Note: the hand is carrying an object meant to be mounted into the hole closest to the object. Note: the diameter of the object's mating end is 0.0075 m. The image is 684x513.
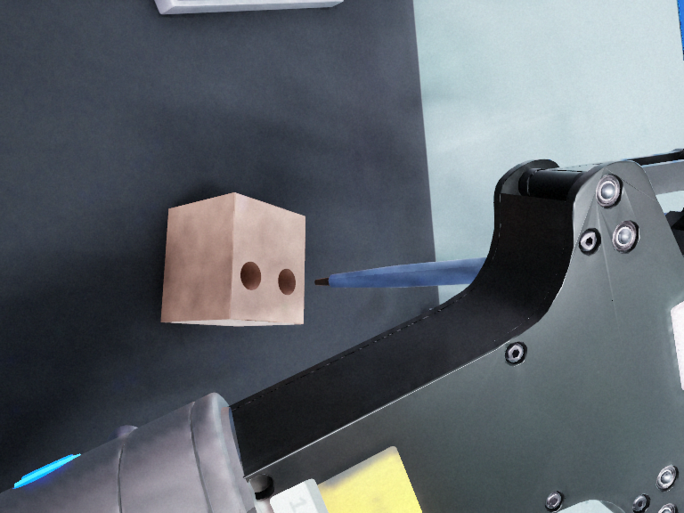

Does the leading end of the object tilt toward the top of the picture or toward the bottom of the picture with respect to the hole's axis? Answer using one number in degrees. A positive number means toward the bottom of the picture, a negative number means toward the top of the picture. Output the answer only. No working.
-1
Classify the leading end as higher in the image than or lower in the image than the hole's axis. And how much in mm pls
Lower, 1 mm
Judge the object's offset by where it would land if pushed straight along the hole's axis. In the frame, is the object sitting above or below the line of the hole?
Below
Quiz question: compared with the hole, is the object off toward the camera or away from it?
Toward it
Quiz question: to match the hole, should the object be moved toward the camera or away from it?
Away from it
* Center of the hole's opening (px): x=287, y=281
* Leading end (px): x=316, y=282
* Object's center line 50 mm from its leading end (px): x=419, y=274
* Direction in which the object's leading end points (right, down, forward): [-0.81, 0.09, 0.58]
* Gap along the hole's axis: 19 mm
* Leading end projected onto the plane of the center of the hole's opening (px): x=283, y=285
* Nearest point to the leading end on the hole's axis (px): x=319, y=278
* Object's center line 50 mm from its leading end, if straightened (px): x=420, y=273
